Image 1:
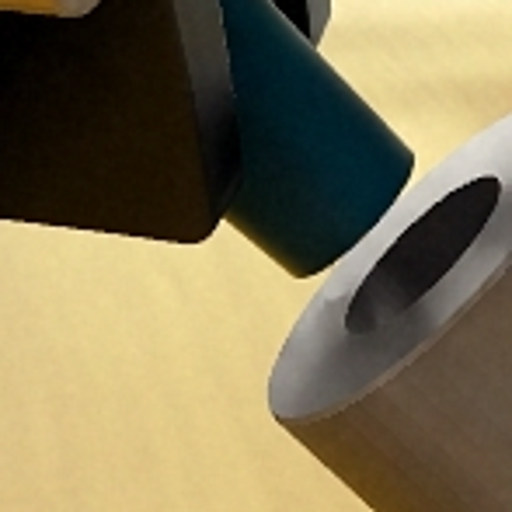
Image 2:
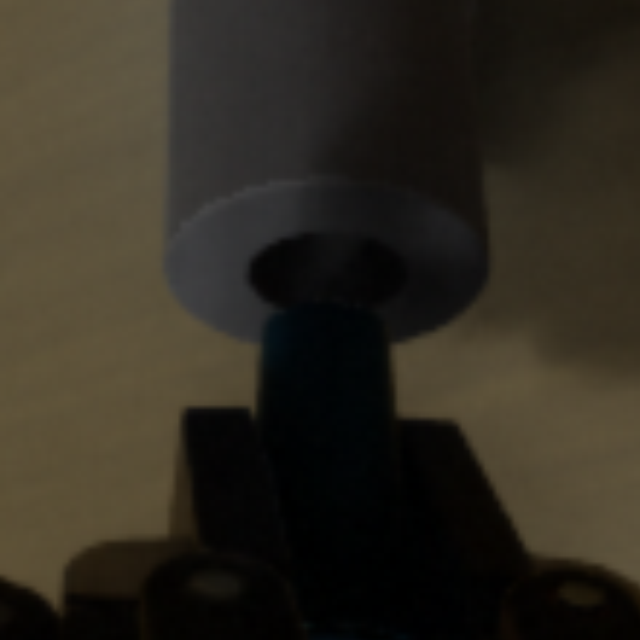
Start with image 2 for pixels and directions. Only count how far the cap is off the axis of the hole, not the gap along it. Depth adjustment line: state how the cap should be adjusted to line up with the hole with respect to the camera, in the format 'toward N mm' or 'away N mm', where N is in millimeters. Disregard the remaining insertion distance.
toward 2.0 mm
